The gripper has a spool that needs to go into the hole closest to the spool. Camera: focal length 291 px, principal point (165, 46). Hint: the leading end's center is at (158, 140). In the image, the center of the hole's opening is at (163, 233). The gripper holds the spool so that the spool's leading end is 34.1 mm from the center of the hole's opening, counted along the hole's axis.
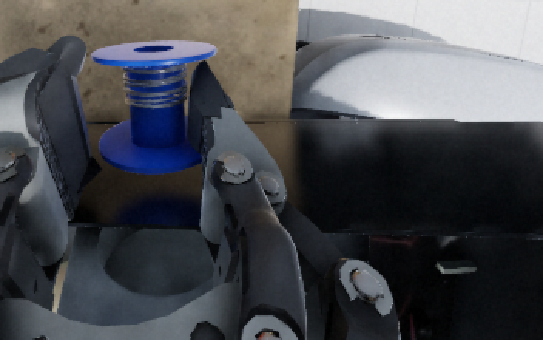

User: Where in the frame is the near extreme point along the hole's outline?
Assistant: (166, 296)
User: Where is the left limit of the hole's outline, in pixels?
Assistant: (98, 238)
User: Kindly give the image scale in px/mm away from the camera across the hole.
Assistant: 1.9
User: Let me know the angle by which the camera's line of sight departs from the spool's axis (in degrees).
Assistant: 64 degrees
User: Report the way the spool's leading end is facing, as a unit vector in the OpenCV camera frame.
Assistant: [0.05, 0.99, 0.15]
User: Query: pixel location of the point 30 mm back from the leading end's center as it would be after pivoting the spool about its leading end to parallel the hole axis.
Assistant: (155, 68)
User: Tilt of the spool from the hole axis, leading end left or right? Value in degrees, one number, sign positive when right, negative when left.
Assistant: 0
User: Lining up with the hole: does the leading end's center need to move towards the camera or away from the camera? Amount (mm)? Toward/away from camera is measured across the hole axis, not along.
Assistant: towards, 9.1 mm
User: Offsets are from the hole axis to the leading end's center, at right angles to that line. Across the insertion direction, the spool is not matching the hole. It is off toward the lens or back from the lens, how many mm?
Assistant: Back from the lens, 9.1 mm.
